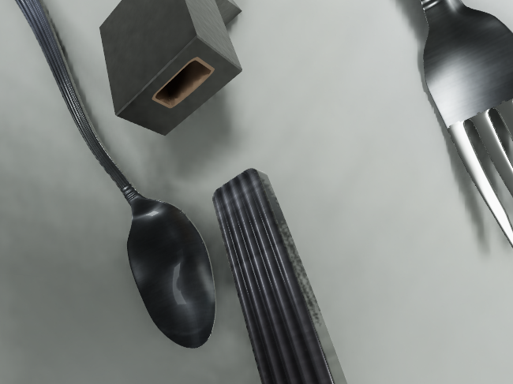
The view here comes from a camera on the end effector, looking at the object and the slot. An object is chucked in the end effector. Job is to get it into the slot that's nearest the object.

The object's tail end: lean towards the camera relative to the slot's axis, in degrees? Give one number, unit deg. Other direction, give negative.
-1
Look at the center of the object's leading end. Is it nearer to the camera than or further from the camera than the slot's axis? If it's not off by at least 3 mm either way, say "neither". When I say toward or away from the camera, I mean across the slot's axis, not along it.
nearer
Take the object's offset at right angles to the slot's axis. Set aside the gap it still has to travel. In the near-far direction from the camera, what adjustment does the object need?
Move it farther from the camera.
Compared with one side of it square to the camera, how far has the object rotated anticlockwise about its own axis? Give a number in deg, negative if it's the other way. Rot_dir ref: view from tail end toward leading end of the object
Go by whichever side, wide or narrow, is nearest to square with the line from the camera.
32
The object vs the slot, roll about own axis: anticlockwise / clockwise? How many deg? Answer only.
1 degree anticlockwise
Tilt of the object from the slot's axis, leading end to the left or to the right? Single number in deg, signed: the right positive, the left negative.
1
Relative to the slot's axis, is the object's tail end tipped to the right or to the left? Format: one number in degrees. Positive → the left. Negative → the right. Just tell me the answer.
1
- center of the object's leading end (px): [237, 181]
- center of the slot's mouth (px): [182, 84]
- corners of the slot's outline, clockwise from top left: [153, 96], [193, 58], [213, 71], [173, 107]
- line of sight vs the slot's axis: 47 degrees
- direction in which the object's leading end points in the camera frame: [-0.26, -0.88, 0.40]
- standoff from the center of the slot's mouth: 32 mm
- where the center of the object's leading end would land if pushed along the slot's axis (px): [199, 65]
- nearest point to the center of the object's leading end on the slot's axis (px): [216, 197]
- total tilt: 1 degree
